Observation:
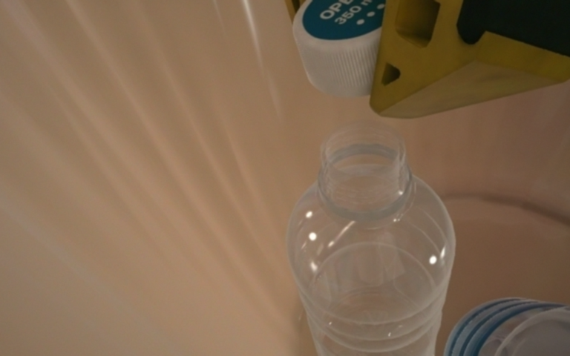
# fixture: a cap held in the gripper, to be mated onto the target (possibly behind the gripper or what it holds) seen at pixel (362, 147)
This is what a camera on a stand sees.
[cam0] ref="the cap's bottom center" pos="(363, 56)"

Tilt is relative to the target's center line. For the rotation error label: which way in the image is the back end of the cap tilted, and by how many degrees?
Left, 8.2°
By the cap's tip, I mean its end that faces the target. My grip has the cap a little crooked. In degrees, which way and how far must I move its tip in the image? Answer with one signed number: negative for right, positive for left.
8.2°
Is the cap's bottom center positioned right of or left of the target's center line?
Right
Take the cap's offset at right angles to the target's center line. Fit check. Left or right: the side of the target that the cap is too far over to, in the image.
Right
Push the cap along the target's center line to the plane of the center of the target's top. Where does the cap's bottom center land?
(367, 141)
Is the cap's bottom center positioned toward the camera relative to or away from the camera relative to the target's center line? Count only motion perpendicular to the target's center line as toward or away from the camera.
Away
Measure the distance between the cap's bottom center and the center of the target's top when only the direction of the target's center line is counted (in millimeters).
30.8
